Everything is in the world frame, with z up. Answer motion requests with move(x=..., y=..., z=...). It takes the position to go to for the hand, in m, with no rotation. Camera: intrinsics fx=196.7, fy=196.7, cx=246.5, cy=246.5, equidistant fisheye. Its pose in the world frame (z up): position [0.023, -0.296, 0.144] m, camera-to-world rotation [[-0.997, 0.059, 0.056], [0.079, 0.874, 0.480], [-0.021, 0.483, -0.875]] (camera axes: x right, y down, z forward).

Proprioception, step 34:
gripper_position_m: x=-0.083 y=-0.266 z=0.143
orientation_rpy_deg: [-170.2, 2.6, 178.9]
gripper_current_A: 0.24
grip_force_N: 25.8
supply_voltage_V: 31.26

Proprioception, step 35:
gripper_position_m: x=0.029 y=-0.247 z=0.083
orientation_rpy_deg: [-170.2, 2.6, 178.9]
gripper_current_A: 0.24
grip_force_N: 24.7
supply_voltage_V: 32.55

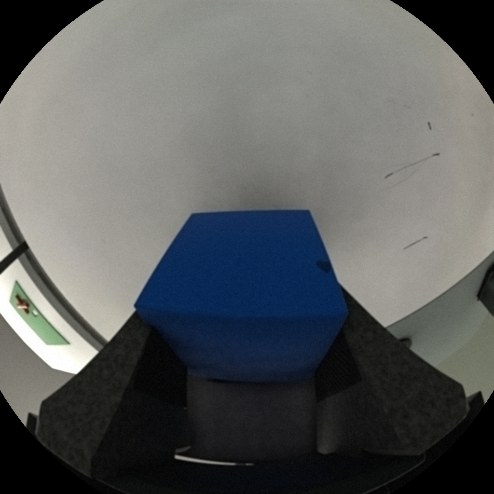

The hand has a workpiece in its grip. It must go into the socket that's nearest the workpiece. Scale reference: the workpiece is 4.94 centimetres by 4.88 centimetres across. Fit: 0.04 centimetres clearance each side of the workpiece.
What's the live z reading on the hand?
0.083
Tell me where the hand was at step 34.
x=-0.083 y=-0.266 z=0.143
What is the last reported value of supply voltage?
32.55 V
